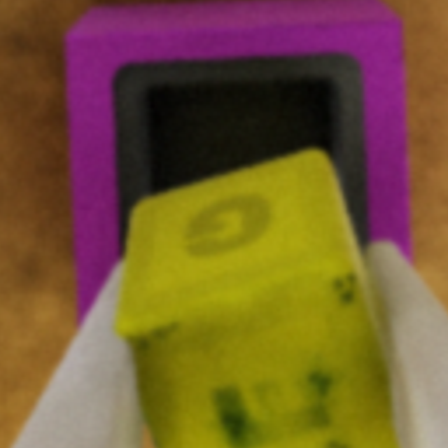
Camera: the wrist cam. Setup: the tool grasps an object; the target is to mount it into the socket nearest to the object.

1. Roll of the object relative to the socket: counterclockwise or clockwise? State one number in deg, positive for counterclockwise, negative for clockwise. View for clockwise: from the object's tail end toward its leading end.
15
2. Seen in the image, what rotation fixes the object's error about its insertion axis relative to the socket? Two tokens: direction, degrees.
clockwise 15
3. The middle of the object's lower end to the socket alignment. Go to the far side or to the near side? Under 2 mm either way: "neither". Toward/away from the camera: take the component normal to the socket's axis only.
near side
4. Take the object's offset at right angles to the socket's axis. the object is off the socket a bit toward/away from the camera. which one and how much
away, 7.1 mm
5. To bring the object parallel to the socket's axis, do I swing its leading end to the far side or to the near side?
far side
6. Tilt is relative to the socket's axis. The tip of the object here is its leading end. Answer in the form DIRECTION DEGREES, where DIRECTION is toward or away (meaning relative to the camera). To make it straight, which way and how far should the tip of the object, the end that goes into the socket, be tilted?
away 11
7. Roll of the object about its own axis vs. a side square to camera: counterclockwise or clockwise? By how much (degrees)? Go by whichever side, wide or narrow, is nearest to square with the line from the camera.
counterclockwise, 14 degrees
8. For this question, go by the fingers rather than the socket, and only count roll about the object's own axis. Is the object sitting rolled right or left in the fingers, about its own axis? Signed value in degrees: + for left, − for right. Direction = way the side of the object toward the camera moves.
14
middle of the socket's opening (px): [242, 182]
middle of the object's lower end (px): [256, 256]
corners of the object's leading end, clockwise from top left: [131, 198], [322, 141], [377, 311], [192, 365]
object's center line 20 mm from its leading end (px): [261, 329]
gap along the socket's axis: 19.4 mm
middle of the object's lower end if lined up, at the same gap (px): [243, 217]
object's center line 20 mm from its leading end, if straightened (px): [259, 307]
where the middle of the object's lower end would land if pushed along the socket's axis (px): [253, 216]
